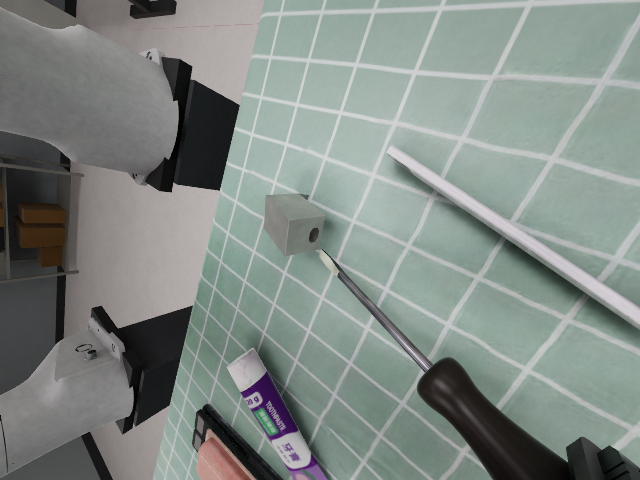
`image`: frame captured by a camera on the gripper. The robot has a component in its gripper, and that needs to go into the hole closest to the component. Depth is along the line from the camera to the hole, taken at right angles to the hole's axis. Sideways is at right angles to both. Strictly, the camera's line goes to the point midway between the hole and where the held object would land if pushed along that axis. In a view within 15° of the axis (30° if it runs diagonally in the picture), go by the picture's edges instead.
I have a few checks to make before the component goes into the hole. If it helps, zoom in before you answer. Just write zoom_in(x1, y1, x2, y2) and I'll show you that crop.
zoom_in(270, 210, 370, 310)
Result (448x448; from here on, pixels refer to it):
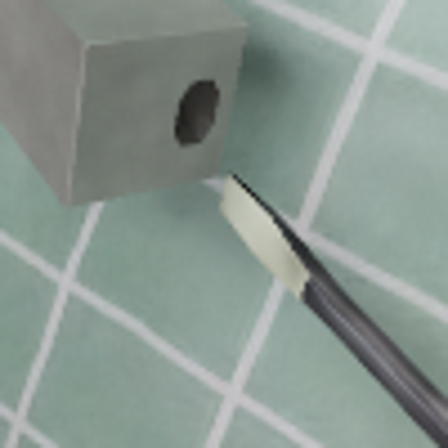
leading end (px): (225, 191)
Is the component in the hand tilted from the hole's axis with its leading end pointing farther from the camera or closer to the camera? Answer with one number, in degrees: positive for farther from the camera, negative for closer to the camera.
-1
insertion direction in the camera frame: [-0.52, -0.52, 0.68]
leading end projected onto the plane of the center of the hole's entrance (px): (195, 159)
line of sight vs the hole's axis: 45°
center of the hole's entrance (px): (196, 113)
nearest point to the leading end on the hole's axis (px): (228, 144)
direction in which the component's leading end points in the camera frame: [-0.53, -0.53, 0.66]
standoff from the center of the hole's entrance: 0.010 m
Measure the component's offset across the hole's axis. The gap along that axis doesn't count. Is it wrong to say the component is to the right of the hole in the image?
Yes
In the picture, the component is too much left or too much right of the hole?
Too much left
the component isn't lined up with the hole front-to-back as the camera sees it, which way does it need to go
forward, toward the camera
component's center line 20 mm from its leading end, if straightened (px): (291, 261)
